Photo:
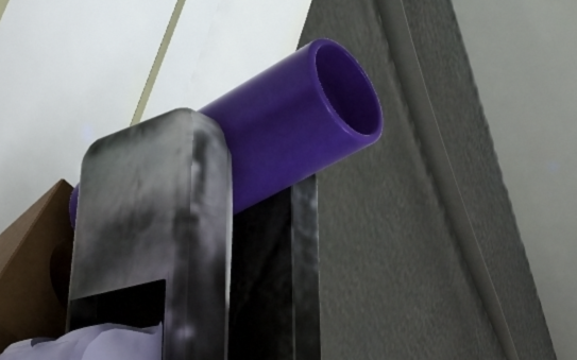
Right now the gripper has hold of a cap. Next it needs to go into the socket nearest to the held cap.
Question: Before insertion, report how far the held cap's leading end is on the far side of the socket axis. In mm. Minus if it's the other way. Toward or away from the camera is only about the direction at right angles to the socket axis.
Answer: +6
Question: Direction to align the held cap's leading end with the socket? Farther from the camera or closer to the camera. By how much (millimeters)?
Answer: Closer, 6 mm
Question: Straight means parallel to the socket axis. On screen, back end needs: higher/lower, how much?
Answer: Higher, 8.1°
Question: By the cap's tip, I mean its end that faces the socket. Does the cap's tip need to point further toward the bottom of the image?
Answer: Yes
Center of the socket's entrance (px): [96, 284]
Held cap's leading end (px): [107, 222]
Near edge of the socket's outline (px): [65, 310]
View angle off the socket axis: 47.9°
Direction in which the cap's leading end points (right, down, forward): [-0.71, 0.45, 0.54]
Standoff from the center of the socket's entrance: 4 mm
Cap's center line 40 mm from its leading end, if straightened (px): [299, 62]
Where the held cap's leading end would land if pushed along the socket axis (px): [92, 235]
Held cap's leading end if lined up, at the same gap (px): [112, 271]
